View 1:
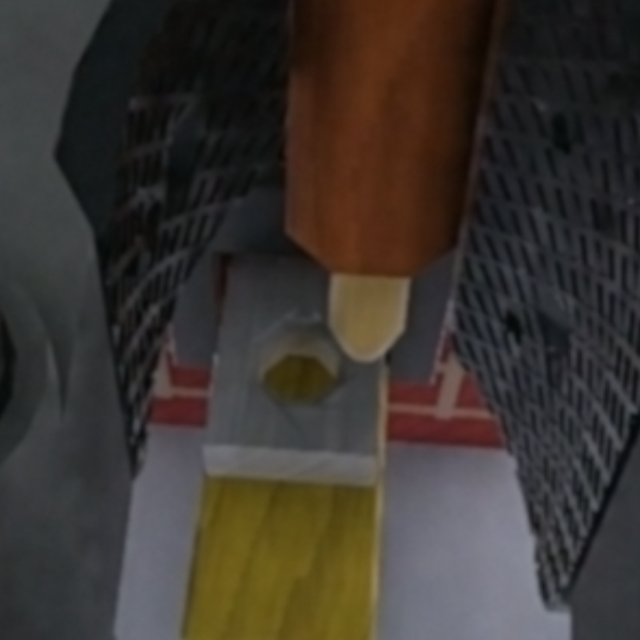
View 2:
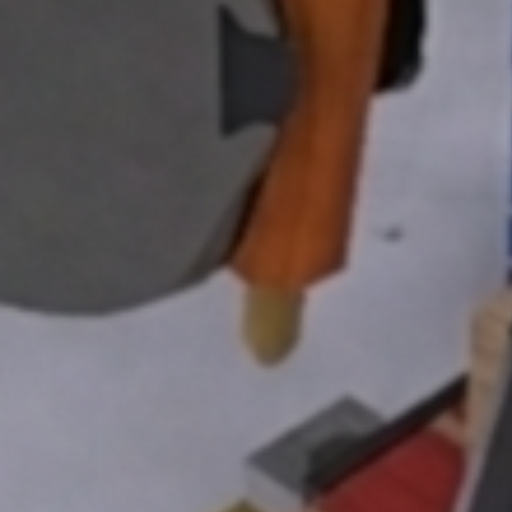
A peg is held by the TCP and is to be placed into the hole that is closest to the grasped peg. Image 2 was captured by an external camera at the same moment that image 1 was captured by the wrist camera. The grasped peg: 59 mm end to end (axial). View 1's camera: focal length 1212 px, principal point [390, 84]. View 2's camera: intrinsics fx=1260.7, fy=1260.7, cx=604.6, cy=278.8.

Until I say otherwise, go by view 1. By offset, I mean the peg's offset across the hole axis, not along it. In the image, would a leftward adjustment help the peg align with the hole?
Yes
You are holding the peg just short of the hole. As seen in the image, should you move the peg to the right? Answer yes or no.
No
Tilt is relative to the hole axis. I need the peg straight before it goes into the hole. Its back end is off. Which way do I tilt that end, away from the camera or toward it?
Toward the camera.
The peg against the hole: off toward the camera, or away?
toward the camera
